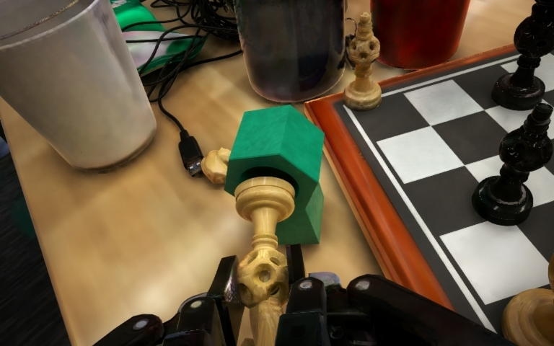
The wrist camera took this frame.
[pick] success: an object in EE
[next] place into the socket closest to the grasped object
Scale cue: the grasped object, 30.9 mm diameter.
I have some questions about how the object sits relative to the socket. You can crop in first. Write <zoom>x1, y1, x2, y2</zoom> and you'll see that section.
<zoom>100, 66, 380, 346</zoom>
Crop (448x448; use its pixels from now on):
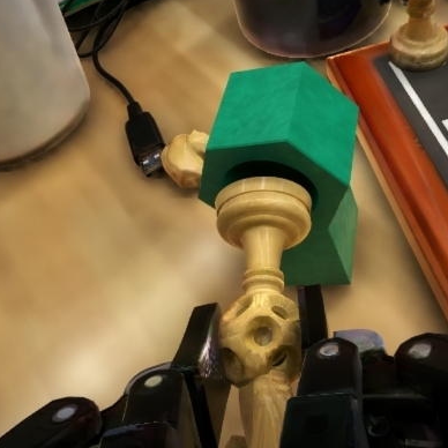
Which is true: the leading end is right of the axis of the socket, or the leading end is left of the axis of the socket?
Left
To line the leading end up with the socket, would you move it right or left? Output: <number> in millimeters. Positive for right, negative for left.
+1.3
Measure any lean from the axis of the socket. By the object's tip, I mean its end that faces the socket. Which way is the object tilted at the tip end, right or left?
Left
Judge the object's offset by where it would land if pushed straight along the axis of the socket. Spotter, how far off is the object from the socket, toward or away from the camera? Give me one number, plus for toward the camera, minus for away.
-2.2 mm
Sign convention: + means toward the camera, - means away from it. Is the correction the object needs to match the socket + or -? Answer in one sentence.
The correction is +.
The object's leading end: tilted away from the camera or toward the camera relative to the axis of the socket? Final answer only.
Toward
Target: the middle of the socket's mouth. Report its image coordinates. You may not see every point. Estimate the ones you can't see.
(270, 193)
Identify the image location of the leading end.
(263, 204)
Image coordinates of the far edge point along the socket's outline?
(263, 220)
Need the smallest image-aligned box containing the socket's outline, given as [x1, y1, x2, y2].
[222, 160, 318, 222]
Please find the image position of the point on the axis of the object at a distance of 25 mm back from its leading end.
(264, 275)
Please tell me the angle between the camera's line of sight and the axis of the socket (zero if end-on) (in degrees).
53
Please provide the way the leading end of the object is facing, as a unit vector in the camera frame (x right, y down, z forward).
[-0.03, -0.81, 0.58]
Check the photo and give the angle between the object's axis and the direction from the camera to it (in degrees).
57
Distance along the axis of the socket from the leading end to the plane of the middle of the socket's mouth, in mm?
3.3 mm
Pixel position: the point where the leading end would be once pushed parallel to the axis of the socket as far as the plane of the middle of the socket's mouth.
(265, 196)
